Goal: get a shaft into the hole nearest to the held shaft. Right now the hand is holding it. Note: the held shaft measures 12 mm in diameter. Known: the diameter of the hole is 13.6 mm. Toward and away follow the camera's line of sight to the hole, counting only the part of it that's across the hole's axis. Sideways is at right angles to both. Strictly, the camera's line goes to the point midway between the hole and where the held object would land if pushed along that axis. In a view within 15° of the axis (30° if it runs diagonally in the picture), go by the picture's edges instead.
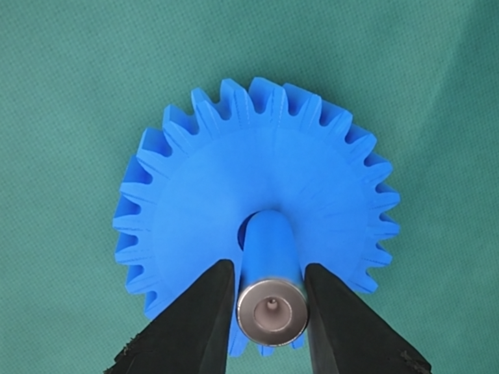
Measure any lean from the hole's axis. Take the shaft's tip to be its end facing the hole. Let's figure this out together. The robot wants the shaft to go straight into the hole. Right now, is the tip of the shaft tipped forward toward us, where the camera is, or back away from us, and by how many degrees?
Back away from us, 12 degrees.
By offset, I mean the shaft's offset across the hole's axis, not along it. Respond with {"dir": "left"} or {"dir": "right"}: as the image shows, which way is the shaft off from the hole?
{"dir": "right"}
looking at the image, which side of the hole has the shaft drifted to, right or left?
right
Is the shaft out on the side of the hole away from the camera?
No
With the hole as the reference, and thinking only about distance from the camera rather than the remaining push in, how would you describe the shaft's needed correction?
Further from the camera
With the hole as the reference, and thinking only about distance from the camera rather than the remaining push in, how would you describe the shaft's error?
Closer to the camera than the target
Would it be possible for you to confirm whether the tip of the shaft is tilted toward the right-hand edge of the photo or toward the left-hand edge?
It is tilted toward the right-hand edge.
